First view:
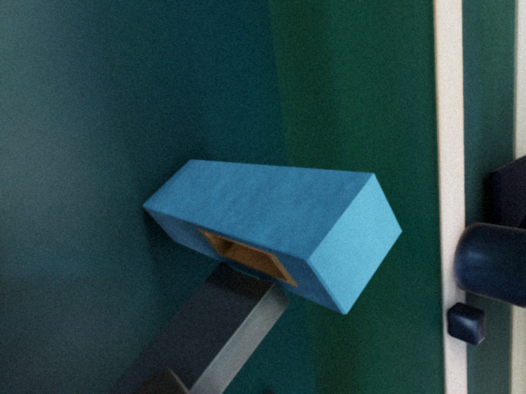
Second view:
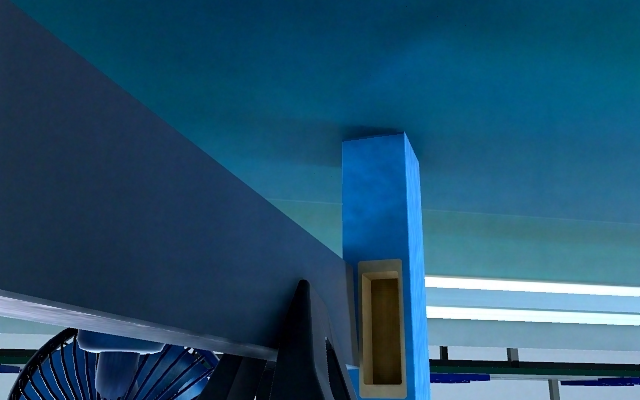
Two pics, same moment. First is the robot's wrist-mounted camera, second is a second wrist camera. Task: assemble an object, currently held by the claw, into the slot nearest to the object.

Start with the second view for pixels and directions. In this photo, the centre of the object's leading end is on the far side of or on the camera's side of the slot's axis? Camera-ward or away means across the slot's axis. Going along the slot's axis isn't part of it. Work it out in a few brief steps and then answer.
The second view: leading end at (342, 317), slot at (381, 326)
The first view: leading end at (254, 279), slot at (242, 254)
Let g be the gap along the axis, d the offset away from the second view's camera, and s the offset downward in the second view
s ≈ 2.4 mm
In the second view it looks 12.8 mm out along the axis: 0.25 g + 0.97 d - 0.02 s = 12.8
In the first view it looks 3.7 mm out along the axis: 0.97 g + 0.22 d - 0.13 s = 3.7
Solving: g = 1.2 mm, d = 12.9 mm
Final answer: Far side
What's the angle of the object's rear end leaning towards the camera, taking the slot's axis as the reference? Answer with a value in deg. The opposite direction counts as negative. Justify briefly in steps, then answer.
Leading end at (342, 317)
50 mm back along its center line: (283, 290)
If it were straight, that would be at (284, 293)
The difference has a component of 2.0 px away from the camera
At about 3.63 px/mm, that's 2.0 / 3.63 = 0.6 mm
Its rear end leans asin(0.6 / 50) = 1° that way, so its leading end points towards the camera
Final answer: -1
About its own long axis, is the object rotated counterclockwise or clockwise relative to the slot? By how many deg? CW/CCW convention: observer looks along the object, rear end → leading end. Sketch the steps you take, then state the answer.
Across its leading end, its midline runs from (339, 267) to (345, 369)
Matched to the slot, that would run from (342, 267) to (342, 370)
So it's rolled about 4° counterclockwise
Final answer: Counterclockwise, 4 degrees
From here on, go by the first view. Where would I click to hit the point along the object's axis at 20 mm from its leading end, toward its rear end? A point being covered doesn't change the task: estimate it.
(215, 326)
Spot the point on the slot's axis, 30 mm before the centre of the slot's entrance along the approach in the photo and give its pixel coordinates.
(177, 330)
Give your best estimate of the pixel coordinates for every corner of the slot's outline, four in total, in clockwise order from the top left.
(203, 232), (267, 254), (288, 281), (222, 254)
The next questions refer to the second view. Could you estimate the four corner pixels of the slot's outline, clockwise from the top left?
(361, 272), (397, 270), (402, 384), (363, 384)
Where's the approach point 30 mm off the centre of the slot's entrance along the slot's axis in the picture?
(356, 314)
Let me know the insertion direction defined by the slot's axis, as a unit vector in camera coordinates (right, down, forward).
[0.32, 0.31, 0.90]
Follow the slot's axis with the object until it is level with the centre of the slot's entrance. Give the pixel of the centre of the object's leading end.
(343, 317)
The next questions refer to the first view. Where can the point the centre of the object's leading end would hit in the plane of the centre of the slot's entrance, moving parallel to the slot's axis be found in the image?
(256, 276)
